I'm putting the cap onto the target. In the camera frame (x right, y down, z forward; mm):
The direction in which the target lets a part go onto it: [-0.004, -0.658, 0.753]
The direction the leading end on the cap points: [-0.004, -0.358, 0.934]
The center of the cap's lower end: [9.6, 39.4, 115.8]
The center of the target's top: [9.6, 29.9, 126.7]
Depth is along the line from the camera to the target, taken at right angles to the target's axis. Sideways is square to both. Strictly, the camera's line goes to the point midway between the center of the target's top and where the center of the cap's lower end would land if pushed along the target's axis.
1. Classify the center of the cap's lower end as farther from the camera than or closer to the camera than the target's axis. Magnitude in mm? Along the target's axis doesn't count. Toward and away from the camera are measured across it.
0.0 mm

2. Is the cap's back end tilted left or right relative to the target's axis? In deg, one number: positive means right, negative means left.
1.9

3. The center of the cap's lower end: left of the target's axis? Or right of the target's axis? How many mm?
0.1 mm left

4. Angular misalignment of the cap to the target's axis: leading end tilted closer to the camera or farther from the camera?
Farther
